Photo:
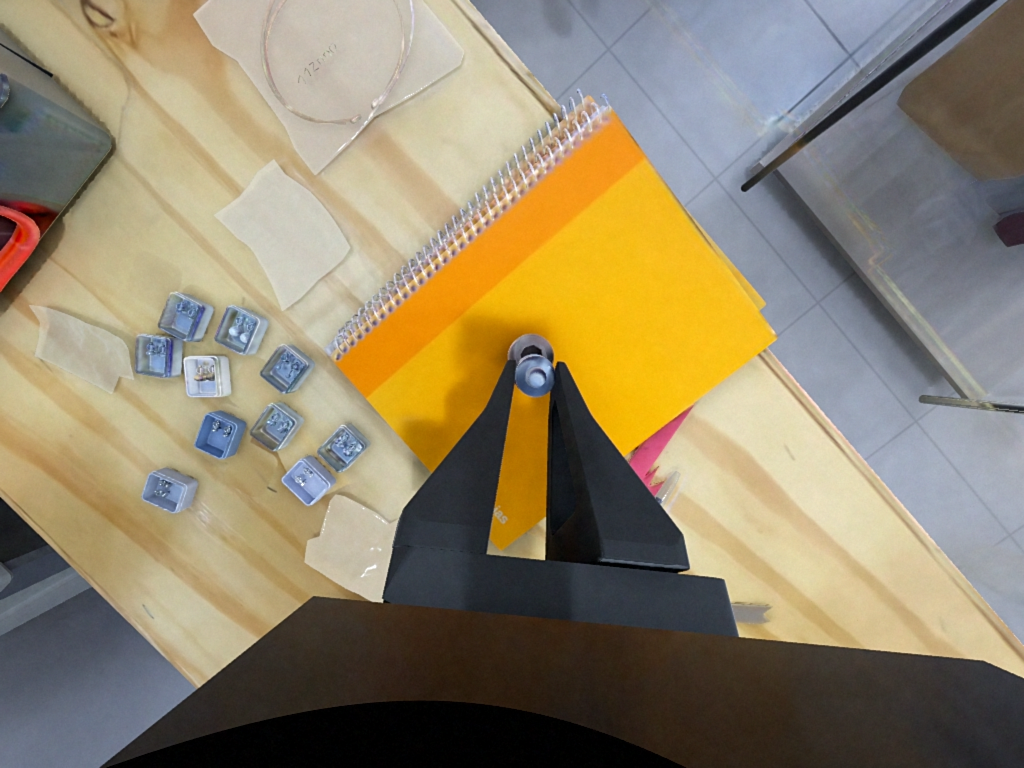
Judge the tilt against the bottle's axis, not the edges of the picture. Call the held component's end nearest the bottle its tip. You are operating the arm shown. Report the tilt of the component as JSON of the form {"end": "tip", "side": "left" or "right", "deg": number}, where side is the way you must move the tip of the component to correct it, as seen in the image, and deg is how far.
{"end": "tip", "side": "right", "deg": 2}
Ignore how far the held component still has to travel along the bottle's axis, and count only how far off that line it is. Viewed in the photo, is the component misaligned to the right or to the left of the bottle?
Right
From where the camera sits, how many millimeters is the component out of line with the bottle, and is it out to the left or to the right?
1 mm, to the right
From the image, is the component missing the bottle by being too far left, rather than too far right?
No
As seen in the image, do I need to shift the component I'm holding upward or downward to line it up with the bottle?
upward
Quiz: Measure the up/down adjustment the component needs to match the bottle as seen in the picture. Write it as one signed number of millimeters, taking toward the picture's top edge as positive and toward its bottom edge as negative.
+8 mm
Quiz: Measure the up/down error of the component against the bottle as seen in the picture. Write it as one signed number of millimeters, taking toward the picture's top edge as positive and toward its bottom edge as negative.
-8 mm
